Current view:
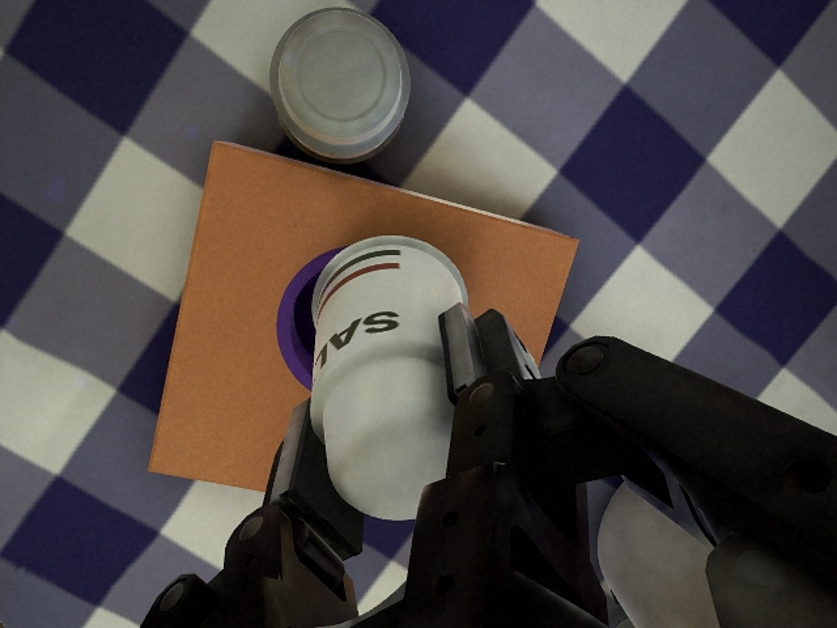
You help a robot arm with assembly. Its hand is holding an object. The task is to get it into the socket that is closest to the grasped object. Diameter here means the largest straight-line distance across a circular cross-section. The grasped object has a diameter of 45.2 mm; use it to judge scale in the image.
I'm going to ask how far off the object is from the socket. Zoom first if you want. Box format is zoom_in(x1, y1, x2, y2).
zoom_in(180, 120, 600, 540)
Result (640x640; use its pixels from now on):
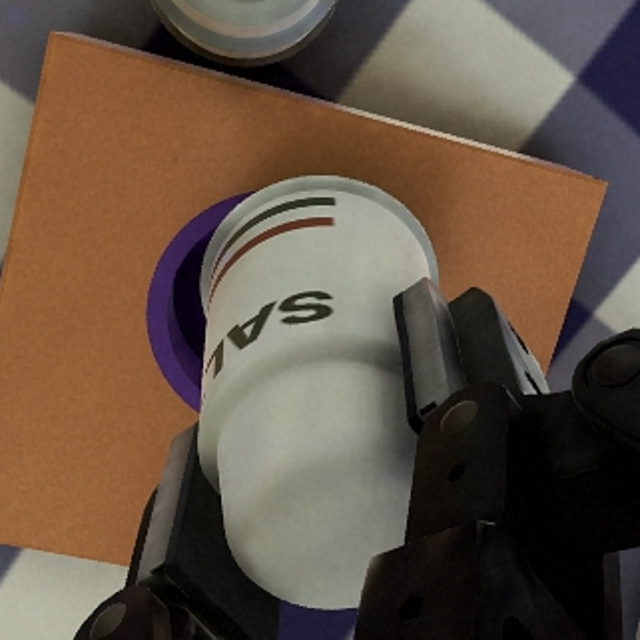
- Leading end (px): (320, 282)
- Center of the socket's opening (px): (276, 316)
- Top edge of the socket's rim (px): (274, 209)
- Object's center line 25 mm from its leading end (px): (324, 352)
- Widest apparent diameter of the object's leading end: 235 px
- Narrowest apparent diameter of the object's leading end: 206 px
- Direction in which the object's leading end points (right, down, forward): [-0.07, -0.49, 0.87]
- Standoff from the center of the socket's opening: 20.7 mm
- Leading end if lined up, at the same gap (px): (280, 344)
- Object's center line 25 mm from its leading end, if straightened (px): (331, 316)
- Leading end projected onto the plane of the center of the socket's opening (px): (312, 259)
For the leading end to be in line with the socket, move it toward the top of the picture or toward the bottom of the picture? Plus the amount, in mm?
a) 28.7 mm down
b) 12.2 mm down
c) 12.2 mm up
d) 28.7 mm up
b
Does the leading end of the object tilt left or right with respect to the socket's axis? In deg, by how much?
Right, 2.6 deg
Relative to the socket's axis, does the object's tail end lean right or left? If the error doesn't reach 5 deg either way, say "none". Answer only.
none
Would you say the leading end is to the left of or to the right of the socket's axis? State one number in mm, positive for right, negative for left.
7.9
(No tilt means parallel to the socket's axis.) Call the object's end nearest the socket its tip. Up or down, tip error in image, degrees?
Up 15.0°
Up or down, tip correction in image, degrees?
Down 15.0°
